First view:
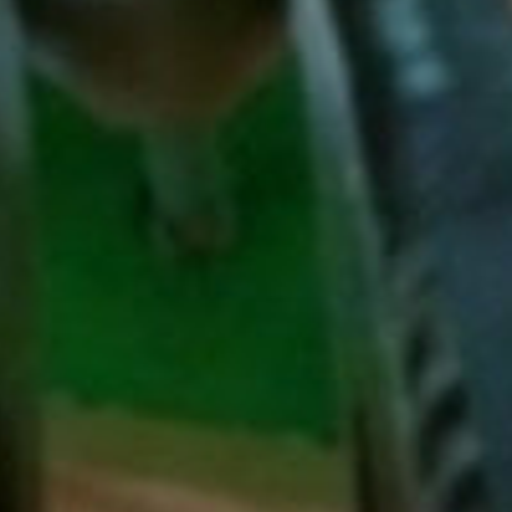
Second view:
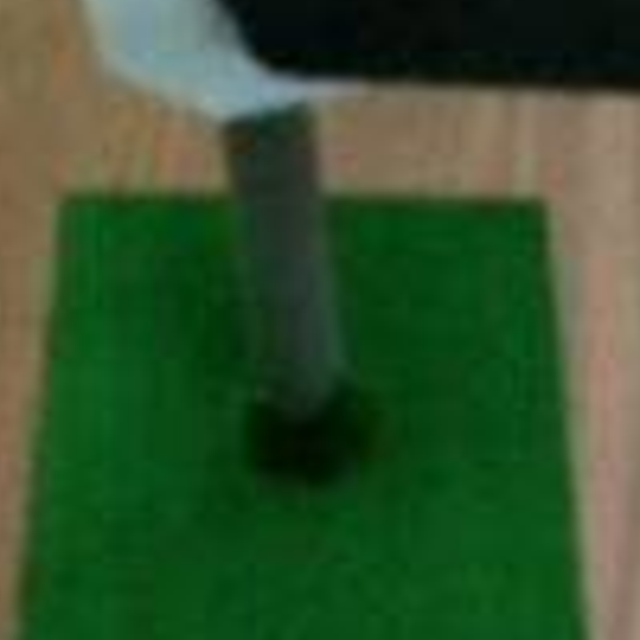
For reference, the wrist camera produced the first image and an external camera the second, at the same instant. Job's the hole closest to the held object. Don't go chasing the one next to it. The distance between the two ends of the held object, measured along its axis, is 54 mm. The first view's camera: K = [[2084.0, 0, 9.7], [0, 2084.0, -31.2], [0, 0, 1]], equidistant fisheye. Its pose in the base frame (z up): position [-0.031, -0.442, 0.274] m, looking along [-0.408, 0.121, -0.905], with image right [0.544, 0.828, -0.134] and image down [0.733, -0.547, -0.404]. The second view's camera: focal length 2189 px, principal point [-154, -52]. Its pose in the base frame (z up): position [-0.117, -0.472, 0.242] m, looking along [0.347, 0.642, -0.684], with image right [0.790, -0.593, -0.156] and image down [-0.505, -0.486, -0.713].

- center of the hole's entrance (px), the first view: [192, 215]
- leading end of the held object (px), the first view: [192, 213]
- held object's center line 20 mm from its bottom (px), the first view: [174, 95]
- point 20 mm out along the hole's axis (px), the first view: [174, 115]
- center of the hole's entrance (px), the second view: [296, 421]
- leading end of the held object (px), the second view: [301, 407]
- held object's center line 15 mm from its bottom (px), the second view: [280, 233]
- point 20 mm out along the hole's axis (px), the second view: [290, 183]
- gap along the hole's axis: 1 mm
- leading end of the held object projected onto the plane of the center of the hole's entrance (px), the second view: [301, 420]
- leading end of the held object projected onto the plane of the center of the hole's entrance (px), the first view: [193, 219]

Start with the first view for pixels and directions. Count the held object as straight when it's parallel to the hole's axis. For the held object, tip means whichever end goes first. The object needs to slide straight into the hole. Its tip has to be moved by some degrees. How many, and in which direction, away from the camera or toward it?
3 degrees, away from the camera.

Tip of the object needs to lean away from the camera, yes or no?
Yes

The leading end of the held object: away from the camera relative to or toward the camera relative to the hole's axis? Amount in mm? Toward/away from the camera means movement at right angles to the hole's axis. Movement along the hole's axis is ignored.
0 mm
